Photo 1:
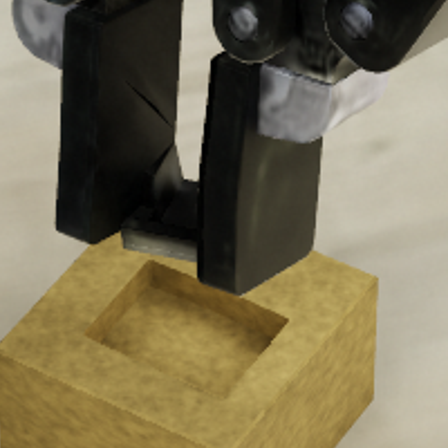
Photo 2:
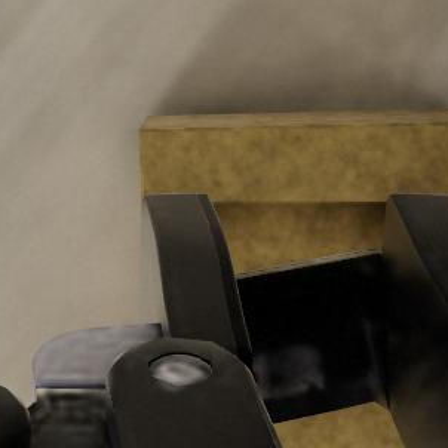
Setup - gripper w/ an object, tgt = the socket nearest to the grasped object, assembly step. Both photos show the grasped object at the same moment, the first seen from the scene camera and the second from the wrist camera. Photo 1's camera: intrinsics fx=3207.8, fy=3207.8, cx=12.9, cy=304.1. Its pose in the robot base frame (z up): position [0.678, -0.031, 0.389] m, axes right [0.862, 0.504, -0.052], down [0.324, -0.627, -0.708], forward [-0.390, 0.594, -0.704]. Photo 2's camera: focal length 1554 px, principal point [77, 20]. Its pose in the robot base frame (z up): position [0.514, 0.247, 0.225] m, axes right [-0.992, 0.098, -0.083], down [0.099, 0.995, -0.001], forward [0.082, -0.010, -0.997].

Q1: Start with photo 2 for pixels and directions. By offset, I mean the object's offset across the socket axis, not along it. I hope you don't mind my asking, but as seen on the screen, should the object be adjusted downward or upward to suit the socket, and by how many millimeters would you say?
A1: Upward, 2.9 mm
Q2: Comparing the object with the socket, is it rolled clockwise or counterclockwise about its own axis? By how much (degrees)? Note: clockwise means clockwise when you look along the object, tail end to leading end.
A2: 10° counterclockwise
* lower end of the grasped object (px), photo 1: [209, 227]
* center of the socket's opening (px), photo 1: [185, 327]
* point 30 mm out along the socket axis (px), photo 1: [182, 187]
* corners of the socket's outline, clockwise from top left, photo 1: [149, 258], [291, 318], [222, 399], [79, 335]
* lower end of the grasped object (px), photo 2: [289, 339]
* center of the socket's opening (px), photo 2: [304, 282]
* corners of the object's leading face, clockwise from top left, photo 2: [174, 285], [374, 243], [404, 393], [204, 435]
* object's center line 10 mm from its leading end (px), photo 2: [307, 357]
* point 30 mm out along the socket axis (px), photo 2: [322, 330]
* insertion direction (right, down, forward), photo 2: [0.08, 0.00, 1.00]
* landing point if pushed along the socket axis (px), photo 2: [280, 305]
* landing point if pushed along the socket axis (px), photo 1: [210, 323]
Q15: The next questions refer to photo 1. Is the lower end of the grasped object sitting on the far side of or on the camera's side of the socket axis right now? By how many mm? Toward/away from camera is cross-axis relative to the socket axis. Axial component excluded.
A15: 0.7 mm to the far side
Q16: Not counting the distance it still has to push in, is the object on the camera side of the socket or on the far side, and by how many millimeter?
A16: On the far side, 0.7 mm.
